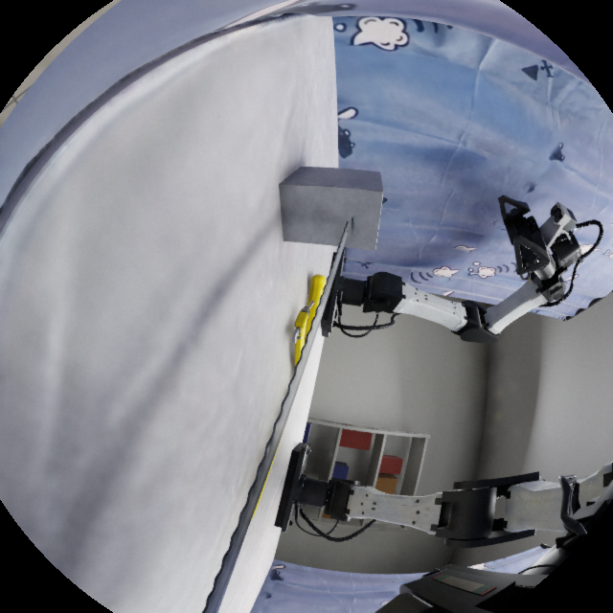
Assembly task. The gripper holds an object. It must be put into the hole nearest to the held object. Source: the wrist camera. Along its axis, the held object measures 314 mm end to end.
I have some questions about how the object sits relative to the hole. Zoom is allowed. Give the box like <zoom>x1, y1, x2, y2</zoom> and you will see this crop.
<zoom>290, 180, 390, 280</zoom>
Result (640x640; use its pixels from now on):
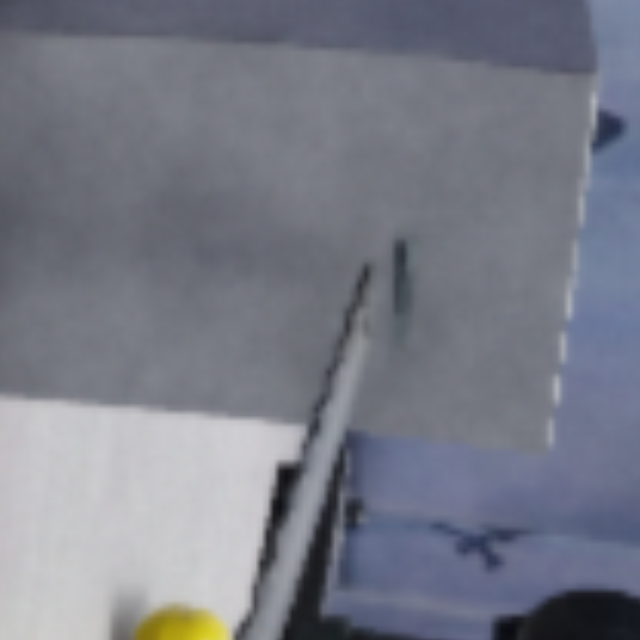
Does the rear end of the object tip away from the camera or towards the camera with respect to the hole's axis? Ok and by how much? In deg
towards, 1°
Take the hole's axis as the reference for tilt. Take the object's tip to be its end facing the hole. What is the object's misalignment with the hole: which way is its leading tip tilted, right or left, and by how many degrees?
Right, 2 degrees
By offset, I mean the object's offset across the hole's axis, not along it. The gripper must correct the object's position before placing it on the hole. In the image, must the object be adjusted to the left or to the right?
To the right
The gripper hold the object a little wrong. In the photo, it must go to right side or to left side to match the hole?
Right side
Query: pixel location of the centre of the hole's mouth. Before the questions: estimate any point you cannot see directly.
[400, 292]
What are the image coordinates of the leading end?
[373, 292]
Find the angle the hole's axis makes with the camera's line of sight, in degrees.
25°
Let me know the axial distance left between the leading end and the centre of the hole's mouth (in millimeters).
2.1 mm
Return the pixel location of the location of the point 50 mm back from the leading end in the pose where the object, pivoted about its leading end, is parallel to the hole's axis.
[315, 560]
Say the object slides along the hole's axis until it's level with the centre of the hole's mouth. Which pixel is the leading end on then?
[375, 284]
